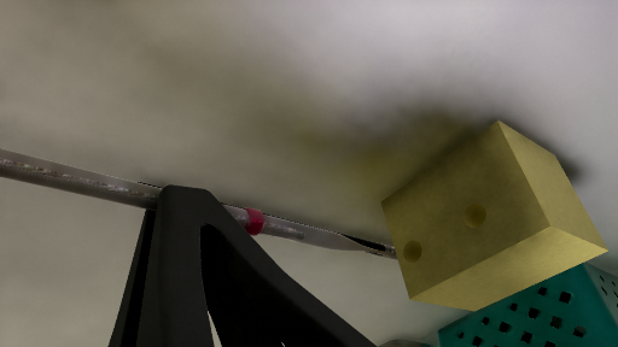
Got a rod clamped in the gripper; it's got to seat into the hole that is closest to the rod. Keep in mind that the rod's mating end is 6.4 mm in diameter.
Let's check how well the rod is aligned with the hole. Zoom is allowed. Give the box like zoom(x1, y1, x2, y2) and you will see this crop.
zoom(340, 200, 470, 330)
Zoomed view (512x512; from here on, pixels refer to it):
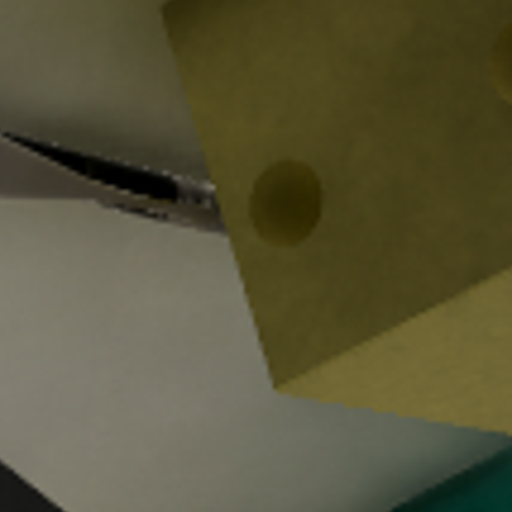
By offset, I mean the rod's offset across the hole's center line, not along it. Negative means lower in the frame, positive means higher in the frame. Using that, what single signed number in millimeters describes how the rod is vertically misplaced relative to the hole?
-3 mm
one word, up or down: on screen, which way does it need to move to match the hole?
up
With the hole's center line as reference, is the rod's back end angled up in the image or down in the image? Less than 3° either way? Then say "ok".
ok
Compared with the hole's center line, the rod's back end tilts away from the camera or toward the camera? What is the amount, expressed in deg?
1.2° toward
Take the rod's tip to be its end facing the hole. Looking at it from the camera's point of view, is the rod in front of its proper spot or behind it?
behind
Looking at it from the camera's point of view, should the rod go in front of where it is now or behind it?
front
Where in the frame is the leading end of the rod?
[216, 219]
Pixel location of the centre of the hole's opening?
[285, 203]
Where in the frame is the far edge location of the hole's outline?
[250, 194]
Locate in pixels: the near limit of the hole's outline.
[321, 212]
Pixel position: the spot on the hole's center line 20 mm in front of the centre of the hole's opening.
[151, 167]
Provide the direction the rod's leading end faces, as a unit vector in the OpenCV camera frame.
[0.74, 0.25, 0.62]
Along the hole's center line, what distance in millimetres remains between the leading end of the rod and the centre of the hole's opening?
4 mm
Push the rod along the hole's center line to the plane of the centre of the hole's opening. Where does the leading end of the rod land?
[240, 225]
